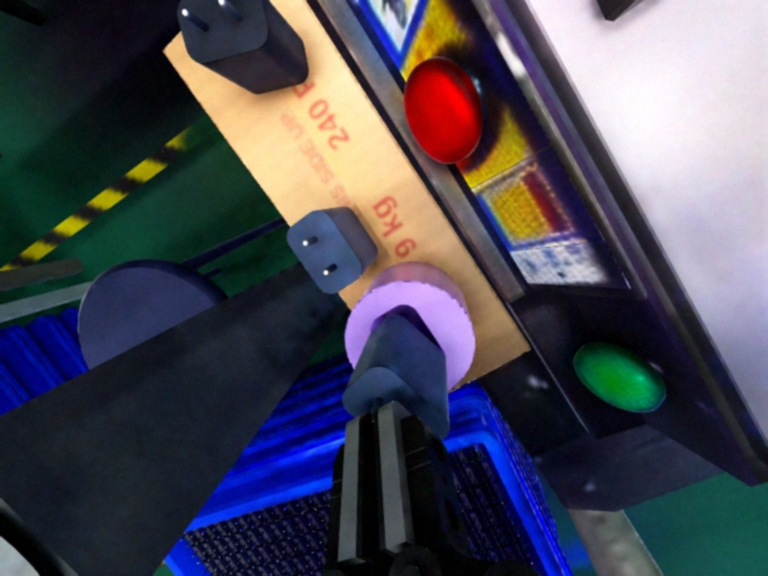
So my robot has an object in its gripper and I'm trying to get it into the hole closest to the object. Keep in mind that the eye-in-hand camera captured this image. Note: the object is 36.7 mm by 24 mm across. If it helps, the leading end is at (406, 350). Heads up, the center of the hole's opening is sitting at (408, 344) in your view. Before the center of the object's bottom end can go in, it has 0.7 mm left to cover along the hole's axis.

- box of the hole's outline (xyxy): [370, 304, 446, 381]
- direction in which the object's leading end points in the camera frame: [0.15, -0.30, 0.94]
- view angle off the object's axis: 28°
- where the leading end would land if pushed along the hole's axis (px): (406, 349)
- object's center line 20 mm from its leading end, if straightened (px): (403, 370)
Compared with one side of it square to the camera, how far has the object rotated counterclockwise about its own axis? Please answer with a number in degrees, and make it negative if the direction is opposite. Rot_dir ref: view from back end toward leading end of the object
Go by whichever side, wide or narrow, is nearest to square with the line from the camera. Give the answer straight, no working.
-34
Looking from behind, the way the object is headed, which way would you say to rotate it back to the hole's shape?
Clockwise.
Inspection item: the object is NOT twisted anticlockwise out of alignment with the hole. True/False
False
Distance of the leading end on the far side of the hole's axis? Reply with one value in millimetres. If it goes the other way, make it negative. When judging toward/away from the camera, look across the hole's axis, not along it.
2.7
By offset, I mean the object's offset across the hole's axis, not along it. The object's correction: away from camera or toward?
Toward the camera.
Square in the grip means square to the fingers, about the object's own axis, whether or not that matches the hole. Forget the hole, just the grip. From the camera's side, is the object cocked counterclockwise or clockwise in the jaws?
counterclockwise
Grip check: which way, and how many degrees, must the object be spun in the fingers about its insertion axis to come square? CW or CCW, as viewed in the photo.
CW 16°
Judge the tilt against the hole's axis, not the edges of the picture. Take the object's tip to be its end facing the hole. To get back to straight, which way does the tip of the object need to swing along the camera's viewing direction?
Away from the camera
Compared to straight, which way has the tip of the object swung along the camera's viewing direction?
Toward the camera
